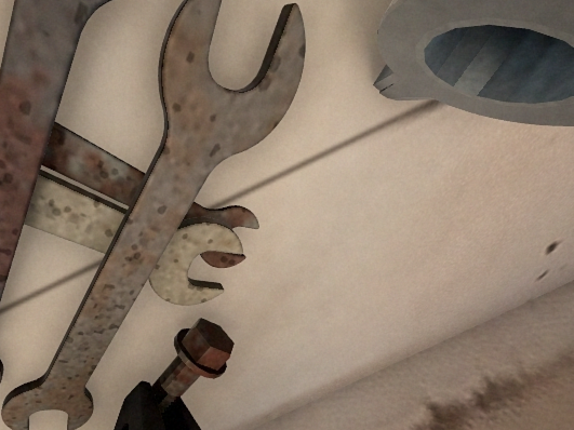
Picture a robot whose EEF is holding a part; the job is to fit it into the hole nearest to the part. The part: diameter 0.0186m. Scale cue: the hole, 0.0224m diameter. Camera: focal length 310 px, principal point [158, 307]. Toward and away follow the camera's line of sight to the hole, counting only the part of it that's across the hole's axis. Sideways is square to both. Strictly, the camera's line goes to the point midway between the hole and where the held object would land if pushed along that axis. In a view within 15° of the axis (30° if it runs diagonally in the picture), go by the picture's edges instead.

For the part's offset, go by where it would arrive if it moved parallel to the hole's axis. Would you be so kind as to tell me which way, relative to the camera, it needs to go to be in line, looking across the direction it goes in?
Toward the camera
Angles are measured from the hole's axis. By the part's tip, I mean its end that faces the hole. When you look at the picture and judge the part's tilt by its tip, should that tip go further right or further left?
The tip should go further left.
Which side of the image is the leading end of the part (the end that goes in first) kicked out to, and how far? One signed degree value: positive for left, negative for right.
-7.9°
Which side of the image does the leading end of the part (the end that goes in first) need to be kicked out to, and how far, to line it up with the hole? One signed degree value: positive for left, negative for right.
7.9°
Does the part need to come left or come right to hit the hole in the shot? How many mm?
Right, 15.7 mm
